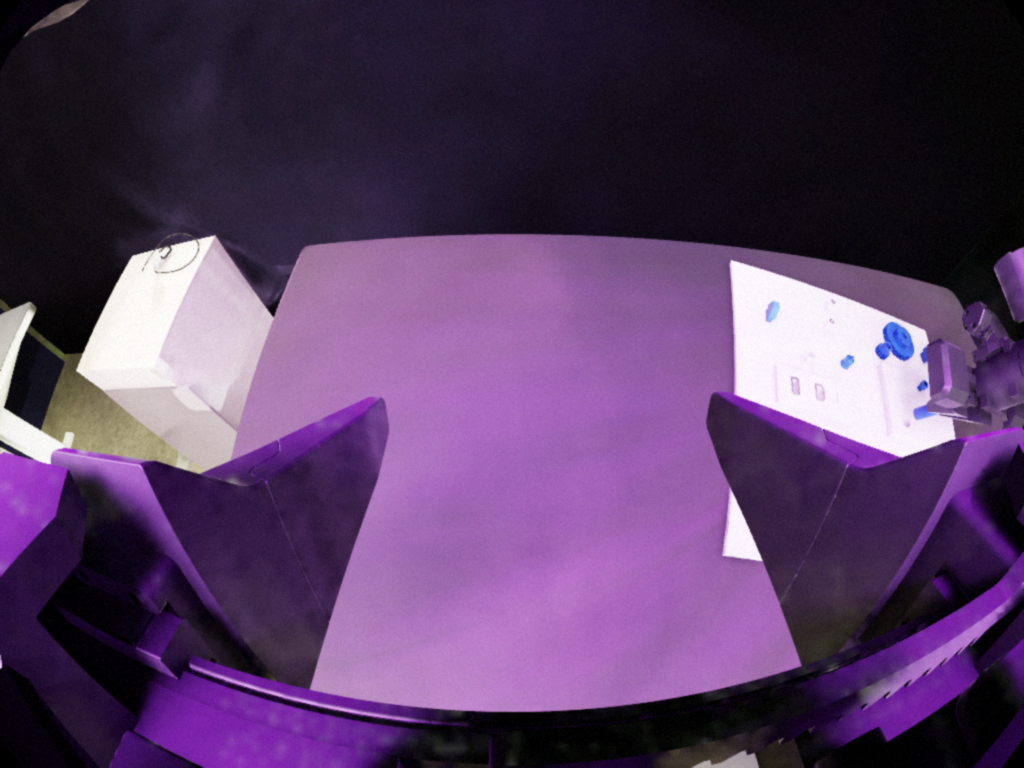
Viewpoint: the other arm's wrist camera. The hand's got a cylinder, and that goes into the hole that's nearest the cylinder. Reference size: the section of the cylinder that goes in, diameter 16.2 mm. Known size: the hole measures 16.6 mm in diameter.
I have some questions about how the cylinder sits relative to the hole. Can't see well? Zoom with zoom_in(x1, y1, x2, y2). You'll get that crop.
zoom_in(870, 370, 970, 470)
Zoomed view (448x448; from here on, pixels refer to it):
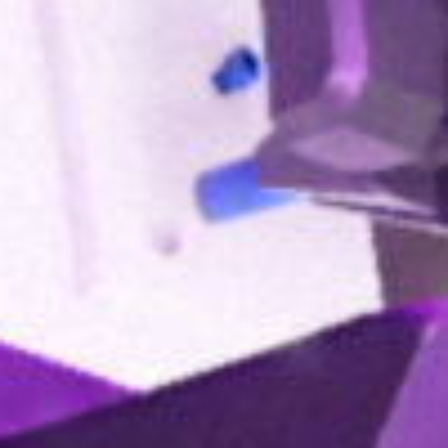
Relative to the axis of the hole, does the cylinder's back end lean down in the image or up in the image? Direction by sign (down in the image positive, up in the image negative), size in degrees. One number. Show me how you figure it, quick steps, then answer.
Leading end at (209, 197)
10 mm back along its center line: (233, 190)
If it were straight, that would be at (231, 182)
The difference has a component of 7.6 px down in the image
At about 3.52 px/mm, that's 7.6 / 3.52 = 2.2 mm
Its back end leans asin(2.2 / 10) = 13° that way, so its leading end points up in the image
So: 13
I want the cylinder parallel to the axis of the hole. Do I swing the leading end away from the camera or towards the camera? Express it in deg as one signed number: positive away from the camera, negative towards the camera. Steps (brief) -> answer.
If it were straight, the cylinder would be seen about 55° from end-on
It's seen about 50° from end-on
Its back end leans 55 - 50 = 5° towards the camera, so its leading end points away from the camera
So: -5
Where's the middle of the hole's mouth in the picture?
(162, 228)
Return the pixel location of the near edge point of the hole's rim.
(149, 237)
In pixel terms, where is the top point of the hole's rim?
(150, 202)
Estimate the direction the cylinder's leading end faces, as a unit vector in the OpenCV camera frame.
[0.07, 0.24, 0.97]
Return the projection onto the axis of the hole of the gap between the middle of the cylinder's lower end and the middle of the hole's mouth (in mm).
22.5
